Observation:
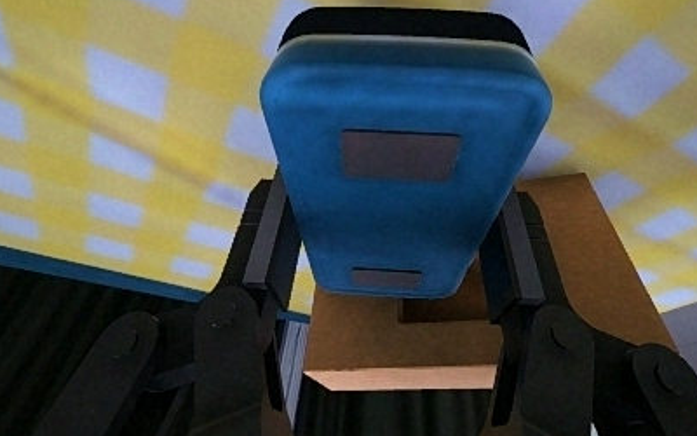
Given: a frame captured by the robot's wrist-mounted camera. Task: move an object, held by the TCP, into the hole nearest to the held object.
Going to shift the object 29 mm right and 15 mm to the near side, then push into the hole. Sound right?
No. Tilt the object's tail end 13 degrees left and 7 degrees to the far side, pivoting on its leading end. Then make that move, and push it straight in.
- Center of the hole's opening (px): (464, 288)
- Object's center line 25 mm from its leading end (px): (387, 243)
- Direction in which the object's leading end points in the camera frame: [-0.01, 0.68, 0.73]
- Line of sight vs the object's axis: 22 degrees
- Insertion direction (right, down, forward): [0.24, 0.70, 0.67]
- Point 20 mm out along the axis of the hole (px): (461, 267)
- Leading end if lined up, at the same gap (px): (463, 280)
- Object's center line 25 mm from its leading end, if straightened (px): (370, 240)
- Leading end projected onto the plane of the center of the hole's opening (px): (388, 277)
